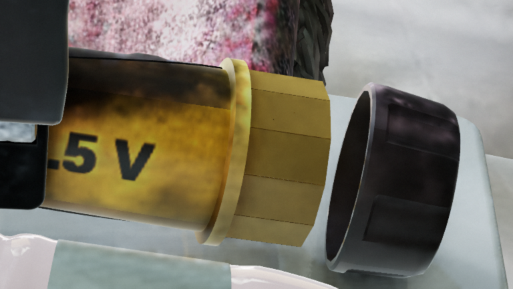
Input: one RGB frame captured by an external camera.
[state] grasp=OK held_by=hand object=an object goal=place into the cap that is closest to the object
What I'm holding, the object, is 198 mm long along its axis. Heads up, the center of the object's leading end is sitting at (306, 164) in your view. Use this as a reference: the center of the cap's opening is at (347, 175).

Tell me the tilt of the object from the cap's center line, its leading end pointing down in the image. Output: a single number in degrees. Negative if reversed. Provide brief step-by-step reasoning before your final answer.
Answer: Leading end at (306, 164)
50 mm back along its center line: (123, 137)
If it were straight, that would be at (124, 125)
The difference has a component of 12.6 px down in the image
At about 3.78 px/mm, that's 12.6 / 3.78 = 3.3 mm
Its tail end leans asin(3.3 / 50) = 4° that way, so its leading end points up in the image
Answer: -4

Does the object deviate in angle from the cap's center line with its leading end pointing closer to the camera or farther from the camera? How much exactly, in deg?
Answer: Farther, 7°

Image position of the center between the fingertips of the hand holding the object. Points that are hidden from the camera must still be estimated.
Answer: (5, 149)

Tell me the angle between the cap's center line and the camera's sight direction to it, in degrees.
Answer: 81°

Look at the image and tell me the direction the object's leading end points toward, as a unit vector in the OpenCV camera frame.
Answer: [0.97, 0.14, 0.21]

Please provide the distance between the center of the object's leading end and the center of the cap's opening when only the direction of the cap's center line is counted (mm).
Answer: 11.6 mm

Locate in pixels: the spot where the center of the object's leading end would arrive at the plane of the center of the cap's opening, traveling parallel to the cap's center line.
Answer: (348, 173)

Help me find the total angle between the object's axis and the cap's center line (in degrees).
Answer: 8°
